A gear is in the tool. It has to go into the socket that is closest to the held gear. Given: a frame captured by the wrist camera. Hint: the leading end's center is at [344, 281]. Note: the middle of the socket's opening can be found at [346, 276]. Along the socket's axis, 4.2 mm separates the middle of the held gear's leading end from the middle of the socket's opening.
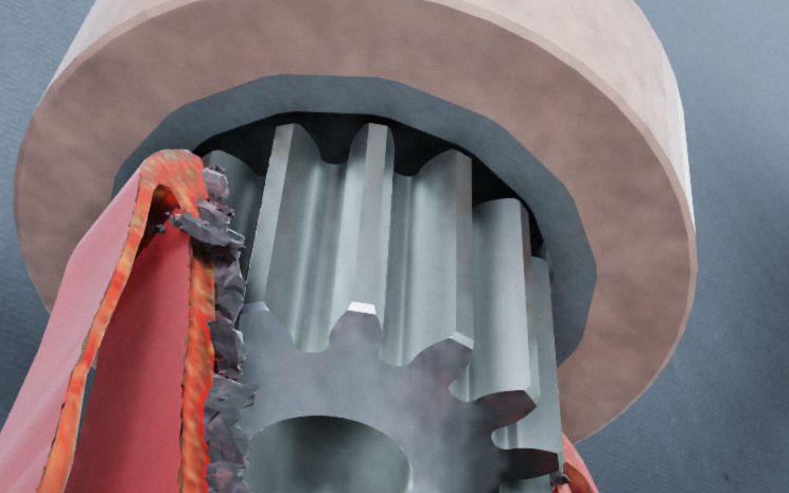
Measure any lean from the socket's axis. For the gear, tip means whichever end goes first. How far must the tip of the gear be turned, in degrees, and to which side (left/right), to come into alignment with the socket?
4 degrees, right
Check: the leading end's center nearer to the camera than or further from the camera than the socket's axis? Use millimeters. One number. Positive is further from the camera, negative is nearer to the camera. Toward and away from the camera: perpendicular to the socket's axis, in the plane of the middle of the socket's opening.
-3.3
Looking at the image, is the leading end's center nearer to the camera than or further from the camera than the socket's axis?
nearer
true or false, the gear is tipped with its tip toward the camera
false
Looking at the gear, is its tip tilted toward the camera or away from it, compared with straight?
away
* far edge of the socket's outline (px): [319, 406]
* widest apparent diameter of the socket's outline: 410 px
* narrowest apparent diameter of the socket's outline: 294 px
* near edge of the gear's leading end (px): [377, 121]
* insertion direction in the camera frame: [0.13, -0.63, 0.76]
